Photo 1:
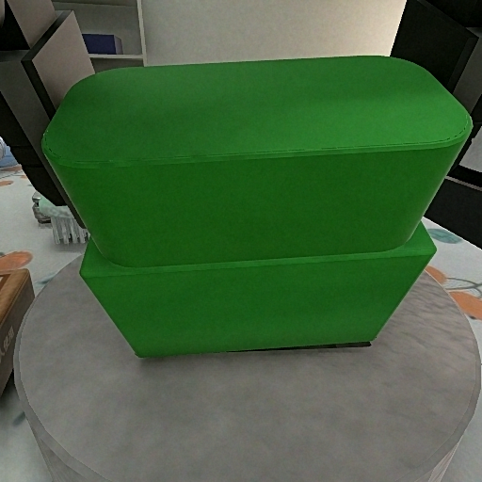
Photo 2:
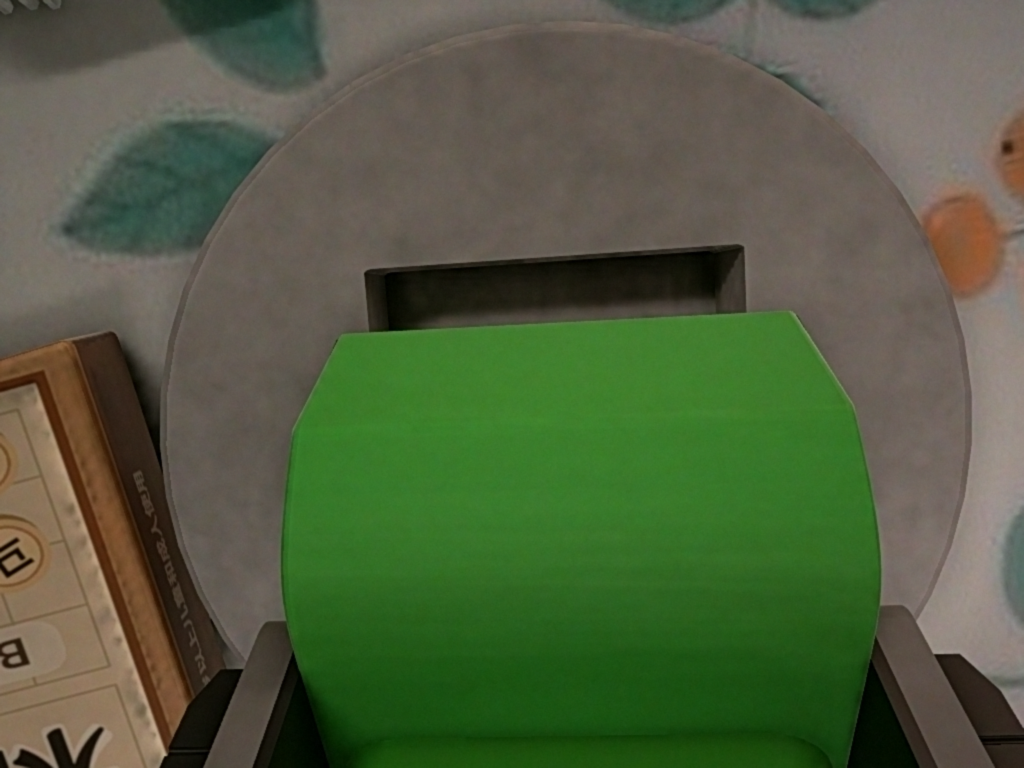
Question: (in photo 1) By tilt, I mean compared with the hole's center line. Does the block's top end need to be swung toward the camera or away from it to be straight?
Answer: The top end needs to be swung away from the camera.

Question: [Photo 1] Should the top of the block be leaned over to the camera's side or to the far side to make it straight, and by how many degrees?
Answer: To the far side, 24 degrees.

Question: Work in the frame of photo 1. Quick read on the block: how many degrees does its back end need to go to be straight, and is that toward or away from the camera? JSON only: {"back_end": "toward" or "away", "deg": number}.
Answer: {"back_end": "away", "deg": 24}

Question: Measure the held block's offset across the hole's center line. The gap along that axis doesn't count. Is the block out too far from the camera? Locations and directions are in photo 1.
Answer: No

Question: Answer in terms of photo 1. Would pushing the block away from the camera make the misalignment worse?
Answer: No
